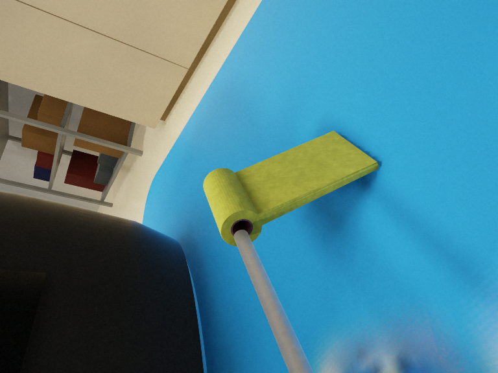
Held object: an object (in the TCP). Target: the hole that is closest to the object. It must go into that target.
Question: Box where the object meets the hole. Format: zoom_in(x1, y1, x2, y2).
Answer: zoom_in(190, 210, 290, 310)
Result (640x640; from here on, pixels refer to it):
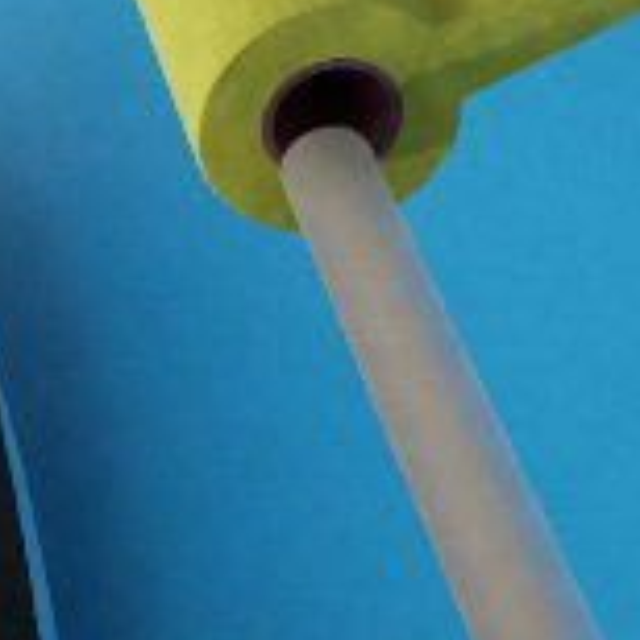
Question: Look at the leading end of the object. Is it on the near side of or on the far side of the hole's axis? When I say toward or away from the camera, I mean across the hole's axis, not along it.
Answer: far side
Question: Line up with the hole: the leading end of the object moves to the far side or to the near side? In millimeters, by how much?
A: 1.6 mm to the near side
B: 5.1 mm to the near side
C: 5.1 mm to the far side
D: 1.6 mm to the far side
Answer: A
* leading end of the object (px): [324, 162]
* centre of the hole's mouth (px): [332, 120]
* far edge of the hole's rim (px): [353, 165]
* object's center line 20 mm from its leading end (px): [414, 365]
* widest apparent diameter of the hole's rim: 124 px
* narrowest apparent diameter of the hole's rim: 100 px
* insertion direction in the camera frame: [-0.28, -0.46, 0.84]
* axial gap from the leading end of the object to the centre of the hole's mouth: 1.4 mm
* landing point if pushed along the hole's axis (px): [318, 149]
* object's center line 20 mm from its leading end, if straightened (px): [415, 362]
